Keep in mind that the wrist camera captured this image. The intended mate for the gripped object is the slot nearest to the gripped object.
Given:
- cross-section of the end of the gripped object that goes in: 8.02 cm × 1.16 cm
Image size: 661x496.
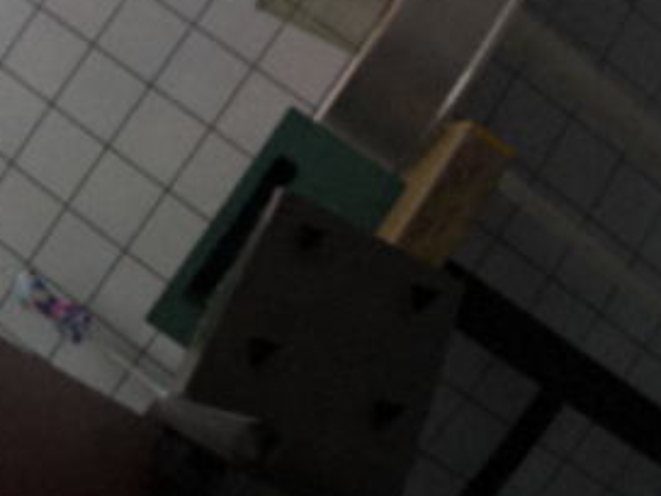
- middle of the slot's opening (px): (240, 233)
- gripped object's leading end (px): (246, 269)
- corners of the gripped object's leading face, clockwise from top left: (271, 194), (296, 207), (222, 337), (199, 325)
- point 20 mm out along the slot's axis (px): (237, 237)
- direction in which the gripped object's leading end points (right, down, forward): [0.15, -0.14, 0.98]

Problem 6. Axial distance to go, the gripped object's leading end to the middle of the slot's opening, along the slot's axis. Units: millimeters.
Unclear from nearly end-on: roughly 29 to 63 mm. A look from the side would help.
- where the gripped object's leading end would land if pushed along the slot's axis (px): (249, 258)

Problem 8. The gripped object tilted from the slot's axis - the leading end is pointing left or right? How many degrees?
Can't tell exactly from this view: probably between 16° left and 17° right. I'd look again from closer, or from another side.

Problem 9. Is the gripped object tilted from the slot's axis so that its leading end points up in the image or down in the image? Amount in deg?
Hard to tell from this view: probably between 32° up and 0°. A closer look or another angle would help.

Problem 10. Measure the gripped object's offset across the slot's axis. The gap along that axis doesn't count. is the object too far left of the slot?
no

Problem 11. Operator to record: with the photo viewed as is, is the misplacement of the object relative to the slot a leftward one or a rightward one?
Rightward

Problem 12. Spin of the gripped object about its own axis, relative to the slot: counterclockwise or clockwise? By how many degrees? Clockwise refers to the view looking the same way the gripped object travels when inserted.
counterclockwise, 6°

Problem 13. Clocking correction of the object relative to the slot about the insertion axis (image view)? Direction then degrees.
CW 6 deg

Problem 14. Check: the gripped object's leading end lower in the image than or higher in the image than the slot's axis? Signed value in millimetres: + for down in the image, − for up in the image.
12

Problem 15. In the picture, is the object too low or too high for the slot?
It's too low in the picture.
